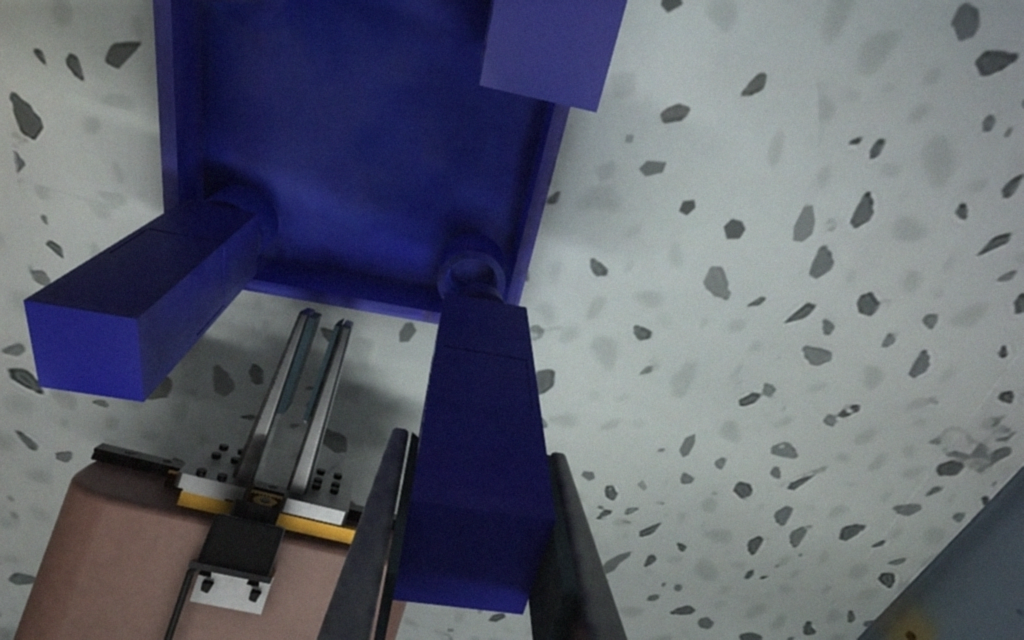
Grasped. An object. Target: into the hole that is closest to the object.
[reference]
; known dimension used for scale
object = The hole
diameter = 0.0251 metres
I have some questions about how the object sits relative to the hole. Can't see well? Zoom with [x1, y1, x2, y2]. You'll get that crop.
[340, 150, 660, 470]
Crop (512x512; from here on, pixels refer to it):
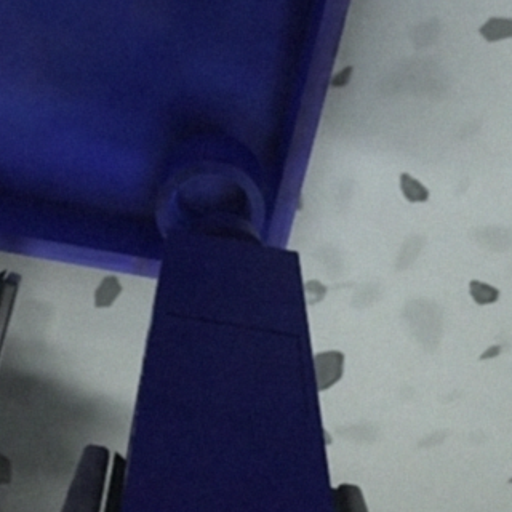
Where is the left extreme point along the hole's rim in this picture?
[167, 211]
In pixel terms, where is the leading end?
[221, 248]
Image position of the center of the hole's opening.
[210, 213]
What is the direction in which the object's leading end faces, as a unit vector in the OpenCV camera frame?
[-0.04, -0.46, 0.89]
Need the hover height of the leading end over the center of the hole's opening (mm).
41.1
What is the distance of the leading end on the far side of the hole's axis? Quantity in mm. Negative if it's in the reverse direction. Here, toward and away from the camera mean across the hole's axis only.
-8.8
